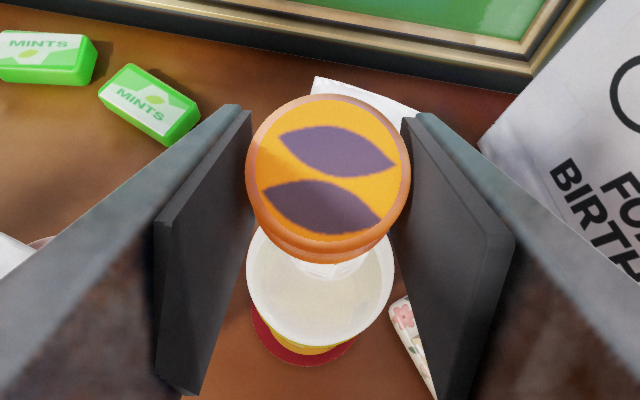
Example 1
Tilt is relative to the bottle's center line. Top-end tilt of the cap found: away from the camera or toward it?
The top end is tilted 10° toward the camera.
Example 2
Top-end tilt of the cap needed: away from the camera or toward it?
The top end needs tilting 10° away from the camera.
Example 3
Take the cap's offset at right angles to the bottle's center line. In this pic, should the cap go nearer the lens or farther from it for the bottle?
Farther
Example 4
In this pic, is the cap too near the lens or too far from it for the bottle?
Too near
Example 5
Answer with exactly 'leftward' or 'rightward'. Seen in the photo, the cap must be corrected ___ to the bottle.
rightward
